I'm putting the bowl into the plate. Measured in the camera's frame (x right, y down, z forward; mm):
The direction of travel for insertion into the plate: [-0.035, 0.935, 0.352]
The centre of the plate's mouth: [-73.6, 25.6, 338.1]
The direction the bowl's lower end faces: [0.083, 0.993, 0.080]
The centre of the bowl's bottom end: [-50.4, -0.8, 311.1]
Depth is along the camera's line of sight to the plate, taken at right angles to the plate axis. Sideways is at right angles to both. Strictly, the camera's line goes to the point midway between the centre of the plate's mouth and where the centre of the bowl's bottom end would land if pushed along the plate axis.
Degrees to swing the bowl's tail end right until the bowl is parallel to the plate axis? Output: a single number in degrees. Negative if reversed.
+4

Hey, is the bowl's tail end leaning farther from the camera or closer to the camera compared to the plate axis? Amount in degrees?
Farther, 17 degrees

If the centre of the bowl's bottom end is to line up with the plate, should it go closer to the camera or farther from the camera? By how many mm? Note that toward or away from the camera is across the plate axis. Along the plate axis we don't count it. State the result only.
Farther, 19.8 mm

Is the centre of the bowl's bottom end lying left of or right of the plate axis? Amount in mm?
Right, 18.5 mm
